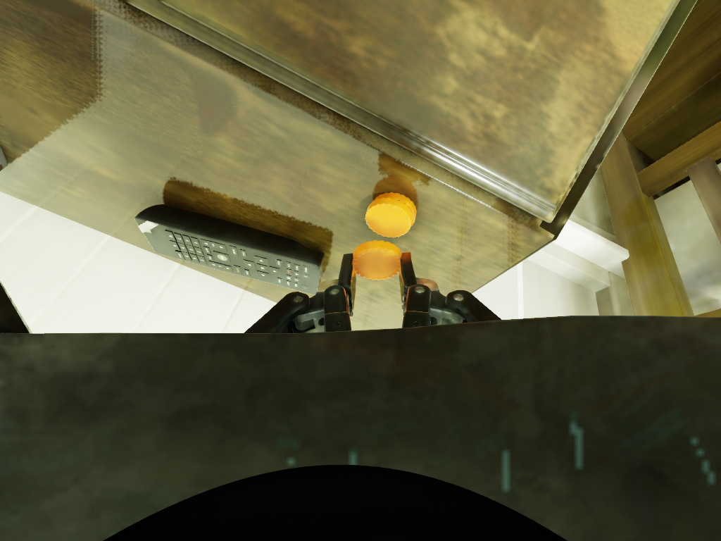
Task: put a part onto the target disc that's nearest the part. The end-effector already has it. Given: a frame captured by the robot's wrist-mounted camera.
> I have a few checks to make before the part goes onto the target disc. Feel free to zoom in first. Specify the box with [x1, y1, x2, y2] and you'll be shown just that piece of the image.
[340, 170, 440, 270]
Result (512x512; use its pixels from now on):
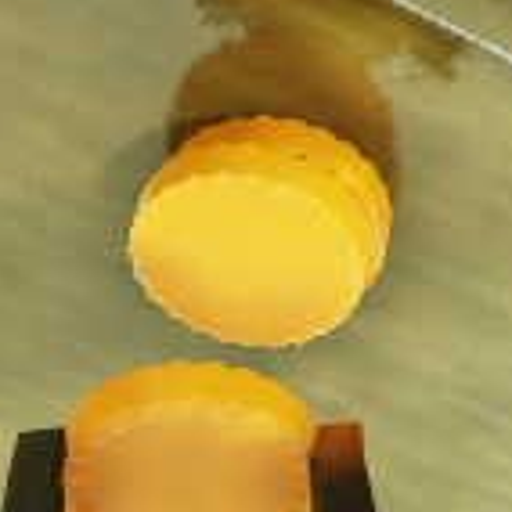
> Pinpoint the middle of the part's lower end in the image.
(190, 446)
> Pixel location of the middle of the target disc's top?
(244, 267)
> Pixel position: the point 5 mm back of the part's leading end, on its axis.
(190, 478)
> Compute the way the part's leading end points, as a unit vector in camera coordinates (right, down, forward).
[0.03, -0.79, 0.61]
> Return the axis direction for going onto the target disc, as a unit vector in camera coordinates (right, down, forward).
[0.24, -0.79, 0.56]
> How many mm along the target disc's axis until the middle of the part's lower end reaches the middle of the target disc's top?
31 mm
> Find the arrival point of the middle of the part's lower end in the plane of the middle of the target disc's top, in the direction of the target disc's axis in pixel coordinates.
(239, 271)
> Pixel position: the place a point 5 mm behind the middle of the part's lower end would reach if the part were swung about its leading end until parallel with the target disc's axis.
(181, 478)
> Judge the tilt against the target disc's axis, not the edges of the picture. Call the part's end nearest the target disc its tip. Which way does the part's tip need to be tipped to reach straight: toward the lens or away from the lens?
Toward the lens, by 4°.
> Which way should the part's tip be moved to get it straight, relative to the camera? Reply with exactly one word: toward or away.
toward
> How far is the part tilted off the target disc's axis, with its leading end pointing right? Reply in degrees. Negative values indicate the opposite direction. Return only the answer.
-12
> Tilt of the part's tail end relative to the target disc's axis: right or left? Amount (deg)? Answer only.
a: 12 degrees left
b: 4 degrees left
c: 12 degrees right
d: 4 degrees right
c
